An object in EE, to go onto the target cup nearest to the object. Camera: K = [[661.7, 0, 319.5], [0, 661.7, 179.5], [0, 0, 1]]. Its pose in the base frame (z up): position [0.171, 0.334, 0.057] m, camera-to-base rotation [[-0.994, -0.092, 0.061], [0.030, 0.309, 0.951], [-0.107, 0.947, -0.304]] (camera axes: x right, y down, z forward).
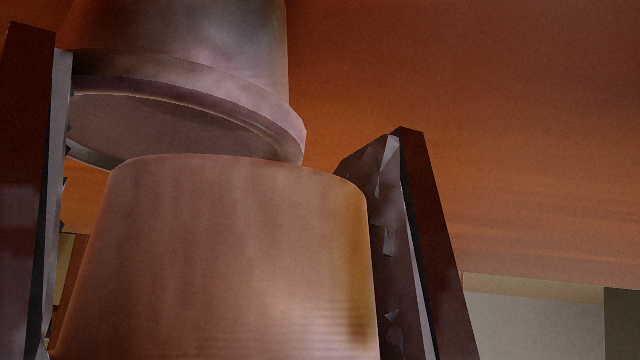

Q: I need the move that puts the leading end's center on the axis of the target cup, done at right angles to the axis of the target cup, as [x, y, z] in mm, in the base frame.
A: [14.8, 13.2, 0.0]

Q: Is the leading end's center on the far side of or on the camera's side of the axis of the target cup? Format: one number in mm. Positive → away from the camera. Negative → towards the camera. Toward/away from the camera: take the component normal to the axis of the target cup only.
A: -16.6

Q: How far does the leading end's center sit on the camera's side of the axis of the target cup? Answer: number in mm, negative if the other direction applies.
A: 16.6
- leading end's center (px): (241, 182)

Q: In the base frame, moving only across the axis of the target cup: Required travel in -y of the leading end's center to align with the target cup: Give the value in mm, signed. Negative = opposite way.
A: -13.2

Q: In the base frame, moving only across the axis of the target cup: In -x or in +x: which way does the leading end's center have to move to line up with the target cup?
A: +x

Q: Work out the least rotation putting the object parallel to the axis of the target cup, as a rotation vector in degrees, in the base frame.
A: [6, 1, 0]
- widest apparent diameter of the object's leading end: 258 px
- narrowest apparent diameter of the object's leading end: 48 px
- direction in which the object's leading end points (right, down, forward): [0.08, -0.98, 0.20]

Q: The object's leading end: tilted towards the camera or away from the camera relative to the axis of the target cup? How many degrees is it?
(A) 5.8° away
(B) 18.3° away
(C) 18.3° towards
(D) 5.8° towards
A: D

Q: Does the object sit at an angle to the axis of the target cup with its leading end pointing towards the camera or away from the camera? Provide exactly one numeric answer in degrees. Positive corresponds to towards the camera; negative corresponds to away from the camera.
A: 5.8
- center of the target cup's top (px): (161, 147)

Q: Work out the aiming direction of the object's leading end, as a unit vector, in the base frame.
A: [0.03, -0.11, -0.99]
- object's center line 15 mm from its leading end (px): (228, 309)
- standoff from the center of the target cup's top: 8.2 mm
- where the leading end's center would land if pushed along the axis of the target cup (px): (250, 120)

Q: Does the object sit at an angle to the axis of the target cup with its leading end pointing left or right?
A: left

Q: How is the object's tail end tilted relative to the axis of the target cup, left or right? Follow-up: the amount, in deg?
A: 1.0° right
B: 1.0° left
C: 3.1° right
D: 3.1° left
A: C
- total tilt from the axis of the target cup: 6.6°
